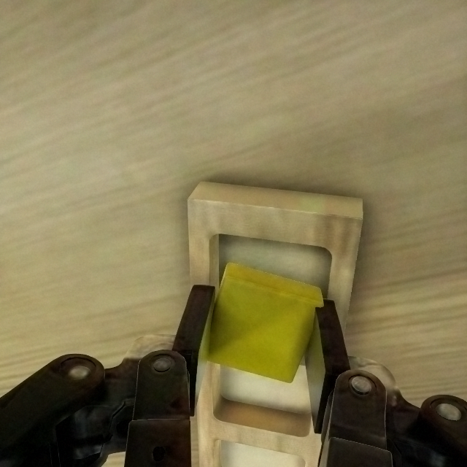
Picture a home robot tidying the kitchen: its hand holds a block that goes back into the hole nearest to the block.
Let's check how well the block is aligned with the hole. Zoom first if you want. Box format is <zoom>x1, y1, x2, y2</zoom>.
<zoom>120, 150, 370, 400</zoom>
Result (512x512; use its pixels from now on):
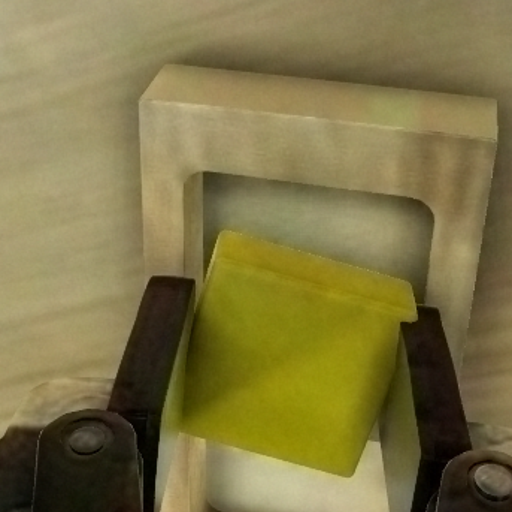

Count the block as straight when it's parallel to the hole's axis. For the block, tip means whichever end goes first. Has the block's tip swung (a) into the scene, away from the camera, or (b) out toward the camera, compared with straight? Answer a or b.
a

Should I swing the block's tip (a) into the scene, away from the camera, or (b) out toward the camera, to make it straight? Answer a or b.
b

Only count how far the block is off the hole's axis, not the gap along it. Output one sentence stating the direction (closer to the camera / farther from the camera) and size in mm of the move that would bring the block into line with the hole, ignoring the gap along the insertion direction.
Move it 6.5 mm closer to the camera.

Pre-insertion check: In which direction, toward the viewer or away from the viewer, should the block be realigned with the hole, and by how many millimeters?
Toward the viewer, 6.5 mm

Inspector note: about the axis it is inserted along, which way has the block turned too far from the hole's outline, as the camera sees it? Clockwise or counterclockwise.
clockwise

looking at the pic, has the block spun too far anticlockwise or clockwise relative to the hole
clockwise

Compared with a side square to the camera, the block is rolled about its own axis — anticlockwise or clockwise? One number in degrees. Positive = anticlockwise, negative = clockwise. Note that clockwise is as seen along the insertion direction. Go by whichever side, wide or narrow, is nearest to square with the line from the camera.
-15.7

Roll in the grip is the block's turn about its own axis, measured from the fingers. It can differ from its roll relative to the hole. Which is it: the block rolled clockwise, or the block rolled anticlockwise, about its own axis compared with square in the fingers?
clockwise

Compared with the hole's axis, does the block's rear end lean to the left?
no

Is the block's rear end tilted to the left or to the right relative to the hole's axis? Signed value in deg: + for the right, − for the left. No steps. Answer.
7.8

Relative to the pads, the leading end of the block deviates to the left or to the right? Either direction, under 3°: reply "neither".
neither

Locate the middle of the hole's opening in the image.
(301, 287)

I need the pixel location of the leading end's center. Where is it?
(287, 337)

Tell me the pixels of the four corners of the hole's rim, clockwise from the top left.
(182, 168), (438, 201), (412, 398), (185, 360)

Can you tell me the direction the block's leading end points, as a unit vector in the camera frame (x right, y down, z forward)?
[0.06, -0.38, 0.92]

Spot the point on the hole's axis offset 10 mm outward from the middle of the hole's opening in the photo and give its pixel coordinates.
(290, 325)

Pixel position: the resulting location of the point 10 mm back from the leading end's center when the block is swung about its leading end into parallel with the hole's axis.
(276, 377)

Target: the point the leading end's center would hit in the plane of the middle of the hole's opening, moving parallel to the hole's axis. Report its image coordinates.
(293, 317)

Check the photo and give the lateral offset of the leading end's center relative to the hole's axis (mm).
6.5 mm
